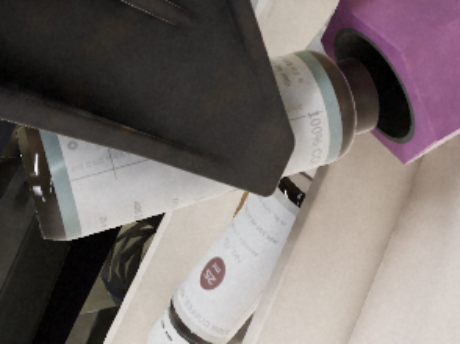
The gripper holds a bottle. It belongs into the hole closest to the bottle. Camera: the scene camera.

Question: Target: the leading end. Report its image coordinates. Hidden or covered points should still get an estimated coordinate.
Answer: (358, 94)
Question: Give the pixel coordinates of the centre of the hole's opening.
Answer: (372, 86)
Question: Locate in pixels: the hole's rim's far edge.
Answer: (353, 97)
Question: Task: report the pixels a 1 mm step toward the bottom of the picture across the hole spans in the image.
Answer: 4.7
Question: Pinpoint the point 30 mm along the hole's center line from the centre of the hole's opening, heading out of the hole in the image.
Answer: (253, 153)
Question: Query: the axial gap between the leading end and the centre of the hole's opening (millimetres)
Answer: 3.9 mm
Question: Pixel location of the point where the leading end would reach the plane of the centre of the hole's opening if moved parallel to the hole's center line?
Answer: (373, 86)
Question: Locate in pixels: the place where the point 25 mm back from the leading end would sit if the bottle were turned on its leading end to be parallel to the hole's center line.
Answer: (258, 150)
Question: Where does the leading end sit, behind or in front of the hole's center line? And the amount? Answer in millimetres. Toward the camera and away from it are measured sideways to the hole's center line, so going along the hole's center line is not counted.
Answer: In front, 0.8 mm
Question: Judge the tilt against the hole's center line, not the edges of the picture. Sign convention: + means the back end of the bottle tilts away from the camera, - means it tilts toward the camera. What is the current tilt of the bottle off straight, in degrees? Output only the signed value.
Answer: -6
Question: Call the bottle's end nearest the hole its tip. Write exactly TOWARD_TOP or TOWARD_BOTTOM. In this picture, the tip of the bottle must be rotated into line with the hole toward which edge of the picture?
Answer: TOWARD_TOP
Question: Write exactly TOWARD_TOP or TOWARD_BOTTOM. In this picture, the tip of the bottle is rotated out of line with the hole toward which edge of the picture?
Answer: TOWARD_BOTTOM
